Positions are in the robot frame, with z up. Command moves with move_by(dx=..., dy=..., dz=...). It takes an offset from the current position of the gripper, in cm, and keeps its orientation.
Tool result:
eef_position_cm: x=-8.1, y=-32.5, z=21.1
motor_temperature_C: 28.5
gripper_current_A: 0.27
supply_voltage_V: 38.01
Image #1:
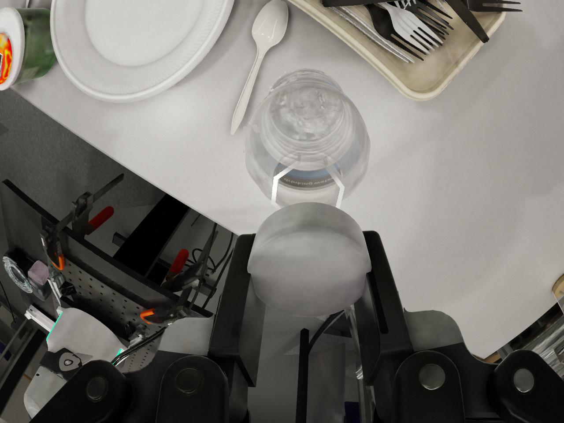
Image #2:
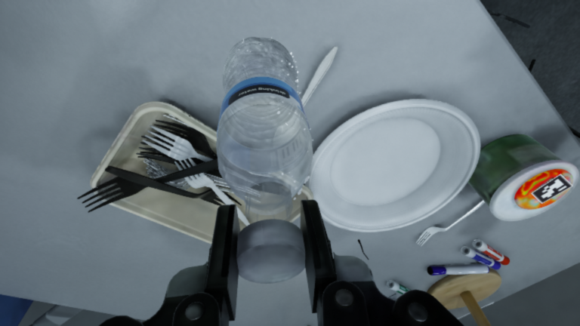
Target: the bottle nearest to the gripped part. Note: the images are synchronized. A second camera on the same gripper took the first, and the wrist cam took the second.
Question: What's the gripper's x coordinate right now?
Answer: -8.1 cm
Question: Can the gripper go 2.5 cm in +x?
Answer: move_by(dx=2.5, dy=0.0, dz=0.0)
